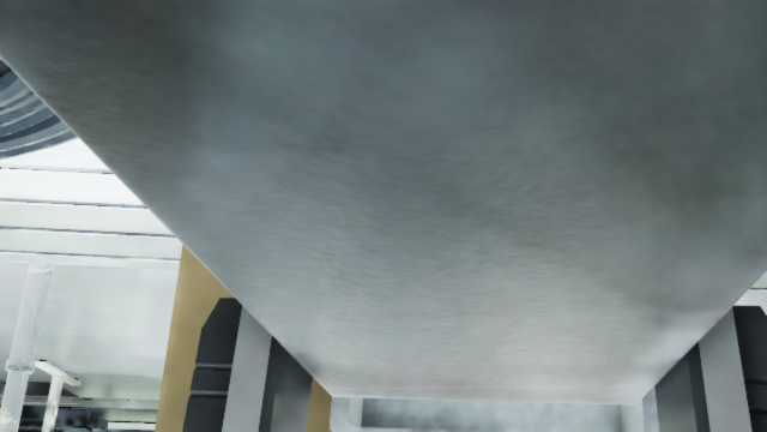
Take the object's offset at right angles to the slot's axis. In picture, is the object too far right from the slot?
No
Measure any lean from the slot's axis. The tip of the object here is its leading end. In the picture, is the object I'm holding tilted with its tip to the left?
No
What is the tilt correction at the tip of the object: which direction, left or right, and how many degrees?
Left, 3.7°
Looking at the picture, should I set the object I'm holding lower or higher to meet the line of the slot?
lower
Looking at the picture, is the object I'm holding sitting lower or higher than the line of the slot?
higher
